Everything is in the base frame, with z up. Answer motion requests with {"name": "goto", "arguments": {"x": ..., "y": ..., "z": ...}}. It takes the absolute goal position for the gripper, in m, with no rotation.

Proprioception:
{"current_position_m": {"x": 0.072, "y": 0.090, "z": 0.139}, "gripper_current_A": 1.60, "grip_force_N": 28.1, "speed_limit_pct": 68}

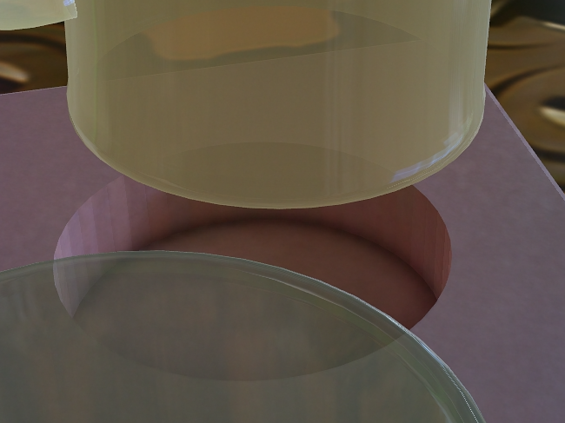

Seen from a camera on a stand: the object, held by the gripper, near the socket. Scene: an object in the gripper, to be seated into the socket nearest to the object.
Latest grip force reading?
28.1 N
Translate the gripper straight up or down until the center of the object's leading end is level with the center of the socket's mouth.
{"name": "goto", "arguments": {"x": 0.072, "y": 0.090, "z": 0.105}}
